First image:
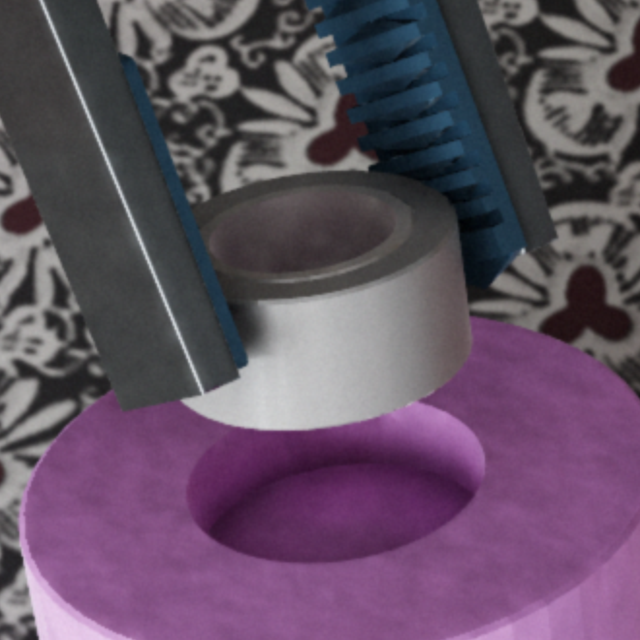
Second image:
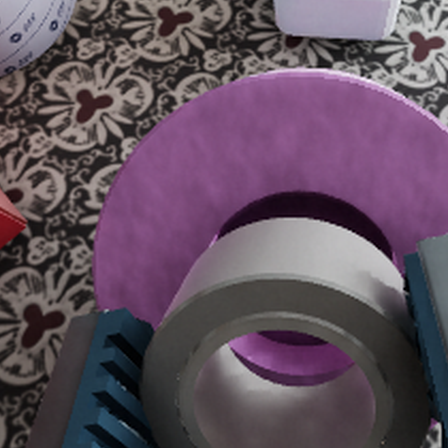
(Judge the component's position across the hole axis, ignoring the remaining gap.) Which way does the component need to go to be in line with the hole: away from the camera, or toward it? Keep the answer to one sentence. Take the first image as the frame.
It needs to go away from the camera.

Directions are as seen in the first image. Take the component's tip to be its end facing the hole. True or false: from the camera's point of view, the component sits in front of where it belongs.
True

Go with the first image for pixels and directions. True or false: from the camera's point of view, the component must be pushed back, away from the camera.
True

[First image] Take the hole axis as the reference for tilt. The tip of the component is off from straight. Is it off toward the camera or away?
toward

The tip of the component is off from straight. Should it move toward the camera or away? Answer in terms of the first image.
away

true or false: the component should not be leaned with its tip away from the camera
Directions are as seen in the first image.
false
